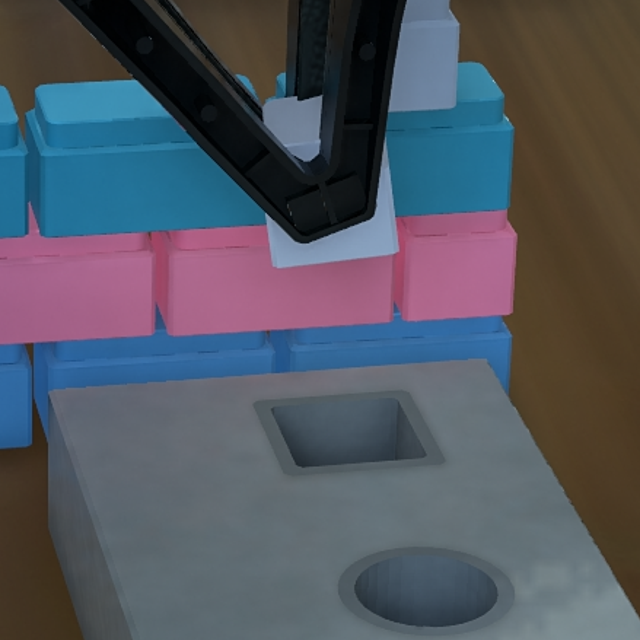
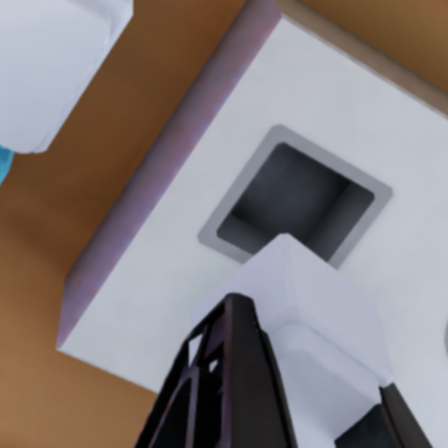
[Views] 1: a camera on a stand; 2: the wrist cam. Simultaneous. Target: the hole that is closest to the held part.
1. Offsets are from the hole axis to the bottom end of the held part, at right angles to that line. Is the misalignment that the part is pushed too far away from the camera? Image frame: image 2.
No
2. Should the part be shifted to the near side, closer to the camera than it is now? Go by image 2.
No
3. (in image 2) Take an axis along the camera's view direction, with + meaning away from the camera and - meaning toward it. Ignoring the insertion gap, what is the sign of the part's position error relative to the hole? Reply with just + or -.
-
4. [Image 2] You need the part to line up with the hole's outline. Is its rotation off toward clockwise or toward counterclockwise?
It's off toward clockwise.
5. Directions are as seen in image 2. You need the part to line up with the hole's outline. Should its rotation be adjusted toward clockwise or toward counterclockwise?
It should be adjusted toward counterclockwise.
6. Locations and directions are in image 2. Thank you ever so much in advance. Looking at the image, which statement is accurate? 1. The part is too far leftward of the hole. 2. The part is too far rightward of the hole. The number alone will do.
1
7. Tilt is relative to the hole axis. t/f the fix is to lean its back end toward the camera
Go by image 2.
true
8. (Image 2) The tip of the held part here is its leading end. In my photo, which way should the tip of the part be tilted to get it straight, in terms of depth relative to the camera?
Away from the camera
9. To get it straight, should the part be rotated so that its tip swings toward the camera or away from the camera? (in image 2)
Away from the camera
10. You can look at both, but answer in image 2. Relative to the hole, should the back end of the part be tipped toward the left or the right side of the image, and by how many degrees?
Toward the right side, 6 degrees
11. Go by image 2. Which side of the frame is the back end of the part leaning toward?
Left
